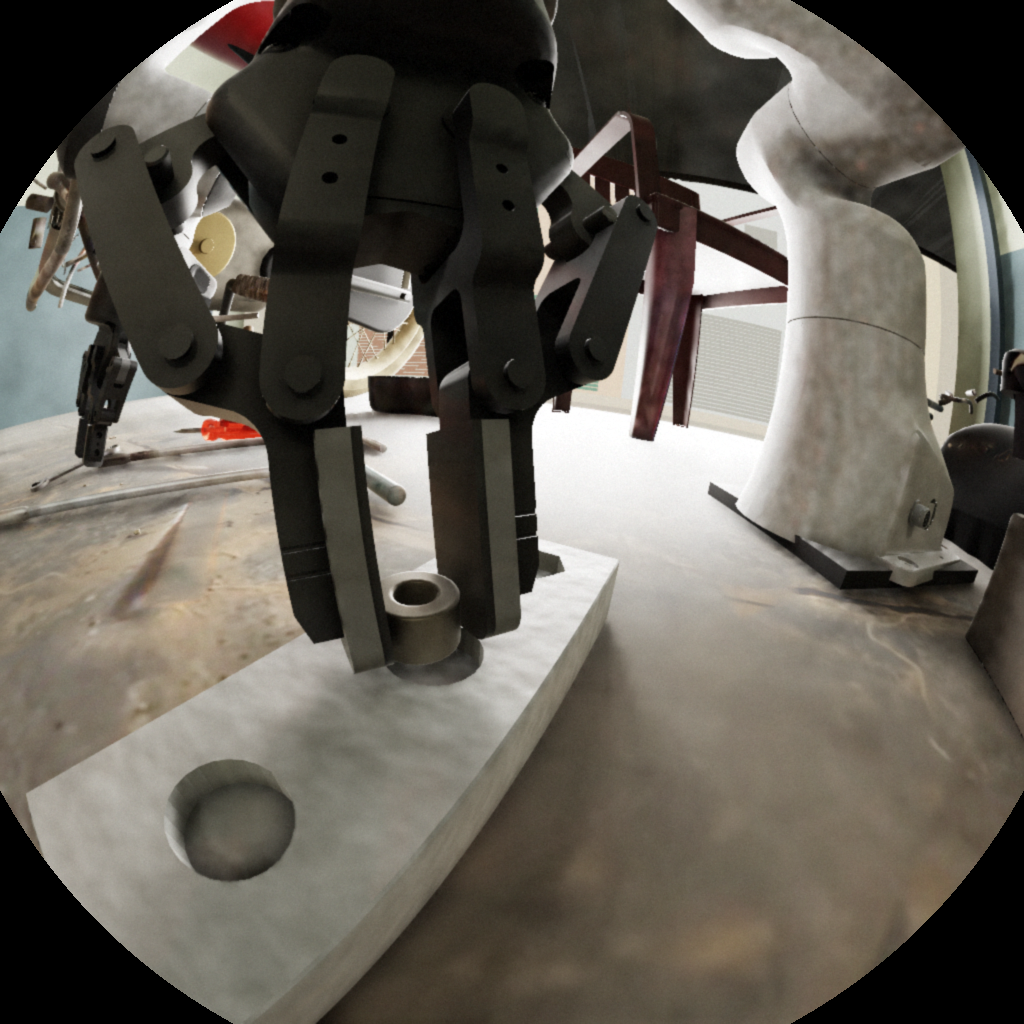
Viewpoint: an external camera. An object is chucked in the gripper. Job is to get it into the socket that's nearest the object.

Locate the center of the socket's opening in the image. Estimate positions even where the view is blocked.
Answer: (432, 650)
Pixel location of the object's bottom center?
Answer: (417, 637)
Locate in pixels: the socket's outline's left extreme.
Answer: (381, 650)
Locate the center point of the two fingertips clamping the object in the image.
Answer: (417, 598)
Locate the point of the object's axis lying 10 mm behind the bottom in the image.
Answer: (414, 595)
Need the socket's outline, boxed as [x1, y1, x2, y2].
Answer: [381, 621, 483, 686]
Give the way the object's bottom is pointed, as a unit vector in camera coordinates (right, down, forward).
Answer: [-0.07, 0.93, 0.35]
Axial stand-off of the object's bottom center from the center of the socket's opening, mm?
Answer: 2.9 mm
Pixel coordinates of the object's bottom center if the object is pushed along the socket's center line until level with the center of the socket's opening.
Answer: (418, 649)
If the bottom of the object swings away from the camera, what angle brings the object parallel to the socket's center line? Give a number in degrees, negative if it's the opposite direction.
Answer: -1
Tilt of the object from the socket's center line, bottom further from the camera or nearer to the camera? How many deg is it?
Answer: further, 1 deg
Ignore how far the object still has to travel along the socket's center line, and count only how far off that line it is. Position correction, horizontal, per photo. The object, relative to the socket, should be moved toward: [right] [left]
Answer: Right
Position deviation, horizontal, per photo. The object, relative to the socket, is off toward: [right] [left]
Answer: Left
